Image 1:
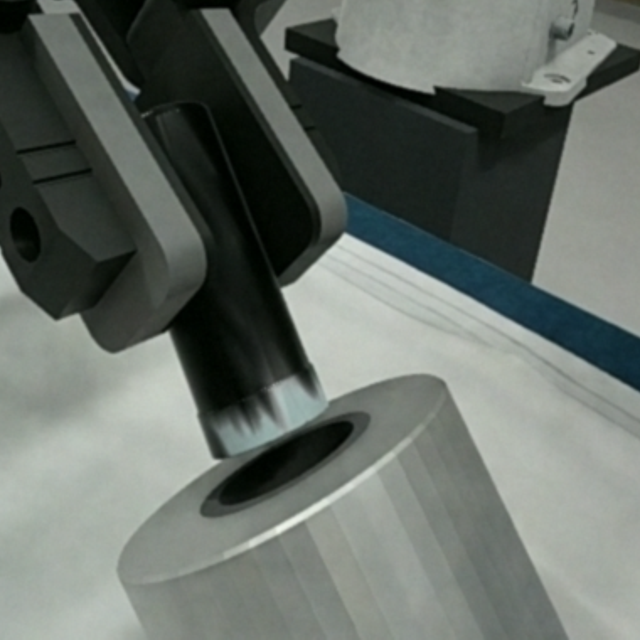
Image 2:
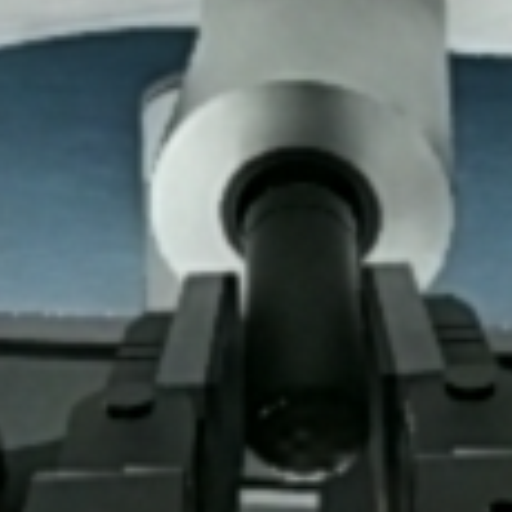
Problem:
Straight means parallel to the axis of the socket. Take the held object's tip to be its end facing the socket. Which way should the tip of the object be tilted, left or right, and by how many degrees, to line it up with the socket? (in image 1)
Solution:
Right, 5 degrees
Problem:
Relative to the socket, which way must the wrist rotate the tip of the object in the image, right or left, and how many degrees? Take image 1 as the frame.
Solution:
Right, 5 degrees
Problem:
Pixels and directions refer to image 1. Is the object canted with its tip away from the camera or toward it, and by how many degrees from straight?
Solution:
Tip toward the camera, 3°
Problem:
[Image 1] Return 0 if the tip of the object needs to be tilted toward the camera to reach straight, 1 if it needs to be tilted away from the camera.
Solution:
1
